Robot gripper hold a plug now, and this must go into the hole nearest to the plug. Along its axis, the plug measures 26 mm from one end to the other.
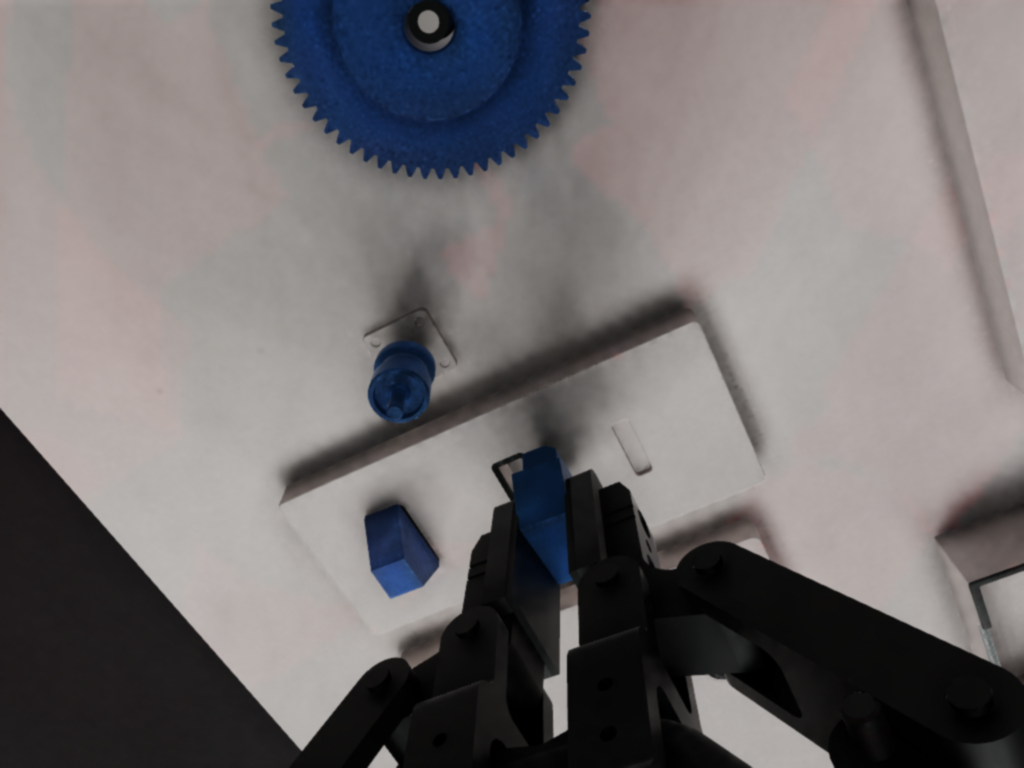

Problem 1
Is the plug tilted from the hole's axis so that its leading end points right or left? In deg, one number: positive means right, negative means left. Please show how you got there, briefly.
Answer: Leading end at [551, 471]
20 mm back along its center line: [559, 530]
If it were straight, that would be at [555, 519]
The difference has a component of 3.7 px right
At about 4.41 px/mm, that's 3.7 / 4.41 = 0.8 mm
Its tail end leans asin(0.8 / 20) = 2° that way, so its leading end points left
Answer: -2
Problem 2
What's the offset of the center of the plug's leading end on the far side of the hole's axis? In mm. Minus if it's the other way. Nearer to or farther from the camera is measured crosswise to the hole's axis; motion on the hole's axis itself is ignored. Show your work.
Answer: Leading end at [551, 471], hole at [530, 487]
Gap along the axis ≈ 5.0 mm
Pushed straight in, it lands at [550, 460]
Its miss has a component of 26.0 px closer to the camera
Scale that way ≈ 3.32 px/mm
Offset = 26.0 / 3.32 = 7.8 mm
Answer: -7.8
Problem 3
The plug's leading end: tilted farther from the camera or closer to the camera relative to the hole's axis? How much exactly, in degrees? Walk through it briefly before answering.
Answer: Leading end at [551, 471]
20 mm back along its center line: [559, 530]
If it were straight, that would be at [555, 519]
The difference has a component of 11.8 px farther from the camera
At about 3.6 px/mm, that's 11.8 / 3.6 = 3.3 mm
Its tail end leans asin(3.3 / 20) = 9° that way, so its leading end points closer to the camera
Answer: closer, 9 deg
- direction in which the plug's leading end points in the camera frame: [-0.06, -0.59, 0.81]
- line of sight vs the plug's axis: 42 deg
